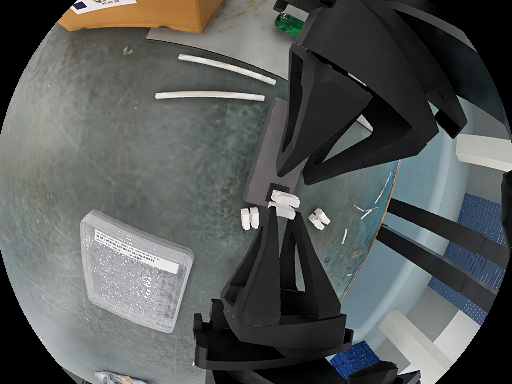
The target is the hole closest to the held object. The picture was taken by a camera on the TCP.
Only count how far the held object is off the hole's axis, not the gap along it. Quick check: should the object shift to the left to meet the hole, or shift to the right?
It should shift to the right.

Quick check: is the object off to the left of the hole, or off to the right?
It's off to the left.
